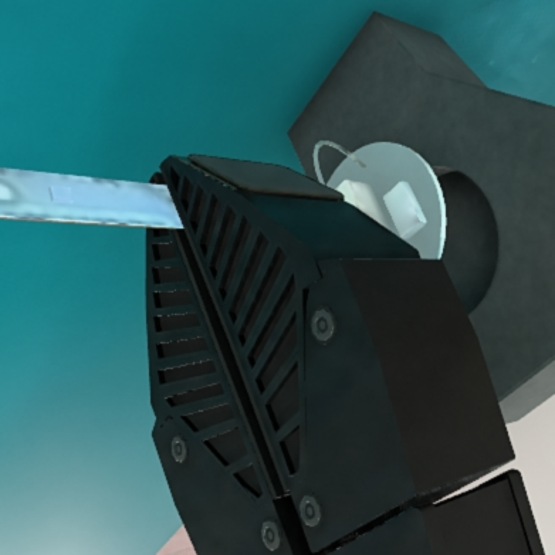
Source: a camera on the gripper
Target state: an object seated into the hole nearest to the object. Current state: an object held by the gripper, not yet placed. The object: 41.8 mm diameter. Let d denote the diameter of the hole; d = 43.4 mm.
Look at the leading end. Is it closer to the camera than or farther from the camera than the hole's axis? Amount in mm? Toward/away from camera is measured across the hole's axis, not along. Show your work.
Leading end at (378, 229), hole at (430, 246)
Gap along the axis ≈ 24.0 mm
Pushed straight in, it lands at (440, 233)
Its miss has a component of 9.2 px closer to the camera
Scale that way ≈ 2.91 px/mm
Offset = 9.2 / 2.91 = 3.2 mm
So: closer, 3.2 mm
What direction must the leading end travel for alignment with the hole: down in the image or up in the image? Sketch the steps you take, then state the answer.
Leading end at (378, 229), hole at (430, 246)
Gap along the axis ≈ 24.0 mm
Pushed straight in, it lands at (440, 233)
Its miss has a component of 14.0 px up in the image
Scale that way ≈ 3.72 px/mm
Offset = 14.0 / 3.72 = 3.8 mm
So: down
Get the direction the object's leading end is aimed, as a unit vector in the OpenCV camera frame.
[0.70, 0.08, 0.71]
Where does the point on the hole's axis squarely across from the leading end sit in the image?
(368, 244)
